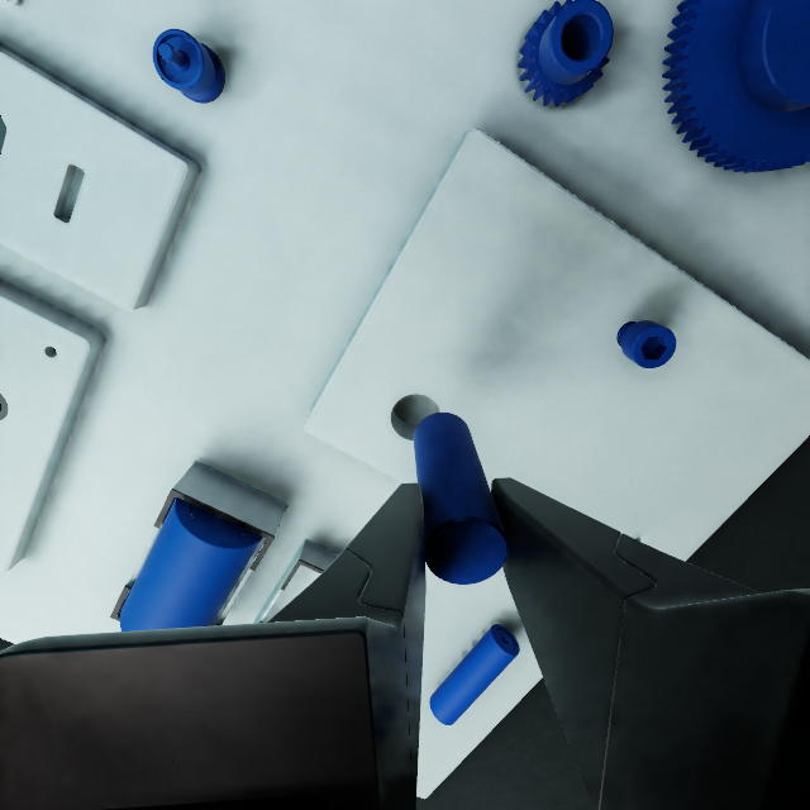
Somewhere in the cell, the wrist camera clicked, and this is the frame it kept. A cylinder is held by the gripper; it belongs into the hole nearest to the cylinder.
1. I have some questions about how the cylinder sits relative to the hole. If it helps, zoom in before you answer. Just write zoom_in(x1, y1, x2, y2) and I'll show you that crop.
zoom_in(320, 310, 630, 620)
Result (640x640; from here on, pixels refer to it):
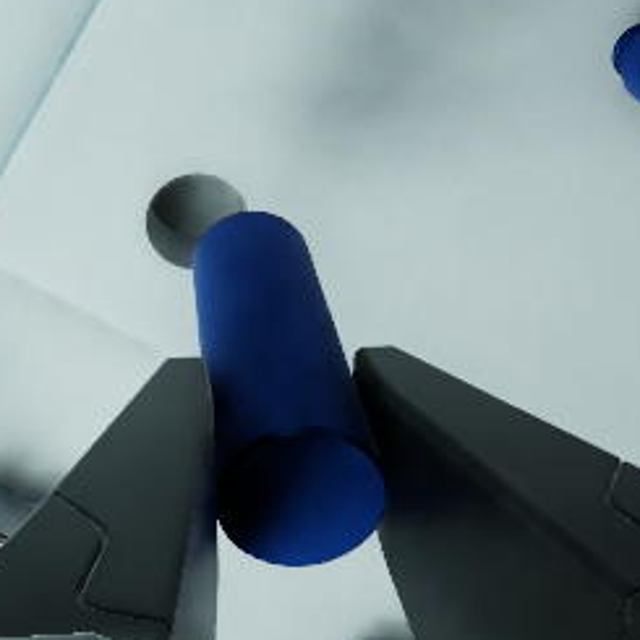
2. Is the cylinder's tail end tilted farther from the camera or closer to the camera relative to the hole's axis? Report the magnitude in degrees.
farther, 1.3°
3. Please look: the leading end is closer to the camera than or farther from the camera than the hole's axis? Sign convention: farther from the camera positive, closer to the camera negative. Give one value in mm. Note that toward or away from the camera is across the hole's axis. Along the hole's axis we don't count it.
-4.0
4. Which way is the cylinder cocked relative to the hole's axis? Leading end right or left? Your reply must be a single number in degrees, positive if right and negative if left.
-1.4
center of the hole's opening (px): [198, 222]
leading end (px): [250, 263]
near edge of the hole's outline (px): [192, 174]
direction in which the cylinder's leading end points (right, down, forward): [-0.03, -0.38, 0.92]
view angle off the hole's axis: 23.1°
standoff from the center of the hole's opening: 25.3 mm
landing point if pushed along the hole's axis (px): [239, 195]
